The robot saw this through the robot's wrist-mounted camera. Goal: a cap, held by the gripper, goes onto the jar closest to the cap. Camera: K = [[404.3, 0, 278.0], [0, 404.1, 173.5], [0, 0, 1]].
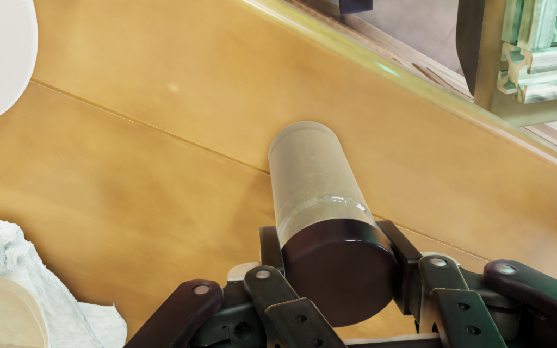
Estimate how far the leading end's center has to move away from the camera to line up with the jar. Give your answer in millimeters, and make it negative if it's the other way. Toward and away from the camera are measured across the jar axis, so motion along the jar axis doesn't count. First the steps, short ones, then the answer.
Leading end at (333, 264), jar at (331, 255)
Gap along the axis ≈ 7.3 mm
Pushed straight on, it lands at (330, 251)
Its miss has a component of 4.9 px nearer to the camera
Scale that way ≈ 1.85 px/mm
Offset = 4.9 / 1.85 = 2.6 mm
So: 2.6

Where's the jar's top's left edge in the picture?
(285, 267)

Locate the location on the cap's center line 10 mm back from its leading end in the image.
(339, 283)

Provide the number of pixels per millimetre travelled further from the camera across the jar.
1.8

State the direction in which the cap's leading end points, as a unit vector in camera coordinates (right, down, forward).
[-0.08, -0.52, 0.85]

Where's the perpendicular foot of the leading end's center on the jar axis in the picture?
(335, 268)

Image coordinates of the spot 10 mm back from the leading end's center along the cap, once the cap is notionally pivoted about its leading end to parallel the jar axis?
(339, 283)

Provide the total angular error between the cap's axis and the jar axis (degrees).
0
